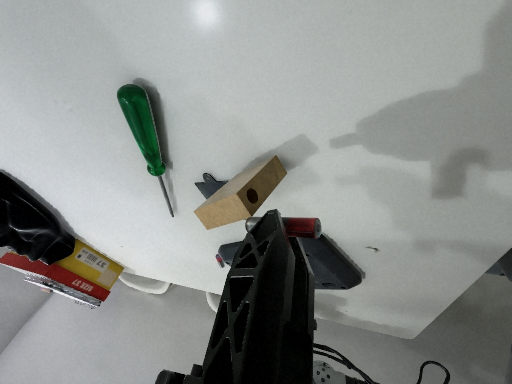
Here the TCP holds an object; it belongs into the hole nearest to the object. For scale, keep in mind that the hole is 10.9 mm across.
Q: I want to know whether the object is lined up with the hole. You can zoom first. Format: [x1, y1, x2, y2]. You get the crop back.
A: [170, 120, 310, 260]
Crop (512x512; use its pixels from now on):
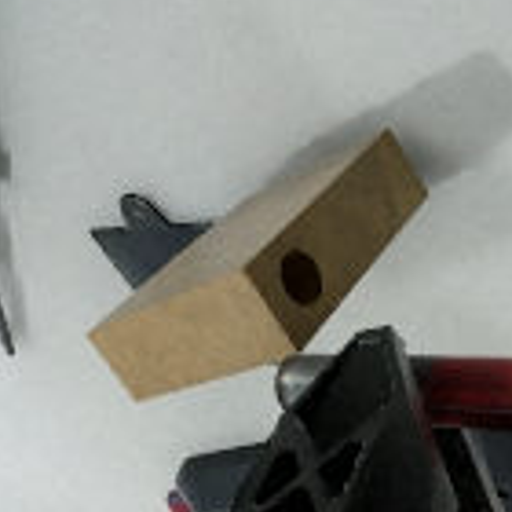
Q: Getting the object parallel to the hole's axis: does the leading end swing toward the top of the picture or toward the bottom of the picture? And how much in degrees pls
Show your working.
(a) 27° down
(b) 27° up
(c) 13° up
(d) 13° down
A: Leading end at (291, 383)
30 mm back along its center line: (452, 391)
If it were straight, that would be at (437, 346)
The difference has a component of 48.6 px toward the bottom of the picture
At about 7.06 px/mm, that's 48.6 / 7.06 = 6.9 mm
Its rear end leans asin(6.9 / 30) = 13° that way, so its leading end points toward the top of the picture
Answer: d
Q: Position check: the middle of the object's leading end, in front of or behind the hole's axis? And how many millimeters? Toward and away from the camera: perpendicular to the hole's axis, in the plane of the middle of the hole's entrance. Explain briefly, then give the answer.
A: Leading end at (291, 383), hole at (301, 277)
Gap along the axis ≈ 4.1 mm
Pushed straight in, it lands at (275, 388)
Its miss has a component of 58.3 px toward the viewer
Scale that way ≈ 3.91 px/mm
Offset = 58.3 / 3.91 = 14.9 mm
Answer: in front, 14.9 mm
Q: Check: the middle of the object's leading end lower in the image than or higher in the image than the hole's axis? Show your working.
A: Leading end at (291, 383), hole at (301, 277)
Gap along the axis ≈ 4.1 mm
Pushed straight in, it lands at (275, 388)
Its miss has a component of 96.9 px toward the bottom of the picture
Scale that way ≈ 5.65 px/mm
Offset = 96.9 / 5.65 = 17.2 mm
Answer: lower
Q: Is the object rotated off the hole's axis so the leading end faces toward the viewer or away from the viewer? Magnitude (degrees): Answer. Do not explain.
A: toward, 3°
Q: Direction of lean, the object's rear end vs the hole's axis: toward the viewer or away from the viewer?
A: away
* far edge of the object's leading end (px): (310, 376)
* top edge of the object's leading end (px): (287, 353)
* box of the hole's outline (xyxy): [280, 249, 322, 306]
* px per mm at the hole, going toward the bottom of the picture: 5.4
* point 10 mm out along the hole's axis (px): (341, 263)
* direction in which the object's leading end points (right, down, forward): [-0.79, 0.06, 0.61]
